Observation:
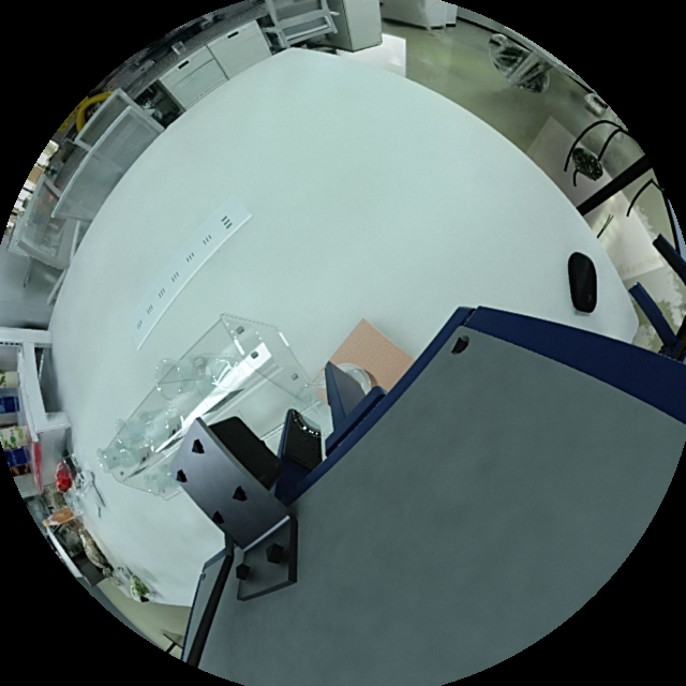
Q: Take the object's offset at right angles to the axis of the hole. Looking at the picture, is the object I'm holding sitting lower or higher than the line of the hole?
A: higher

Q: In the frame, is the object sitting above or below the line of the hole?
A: Above

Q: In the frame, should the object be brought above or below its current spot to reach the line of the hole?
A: Below

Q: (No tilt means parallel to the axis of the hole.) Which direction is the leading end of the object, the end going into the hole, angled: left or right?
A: right

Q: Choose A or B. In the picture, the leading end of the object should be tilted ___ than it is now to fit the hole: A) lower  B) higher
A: A

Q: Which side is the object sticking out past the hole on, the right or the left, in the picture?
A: left

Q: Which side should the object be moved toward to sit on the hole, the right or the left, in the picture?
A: right
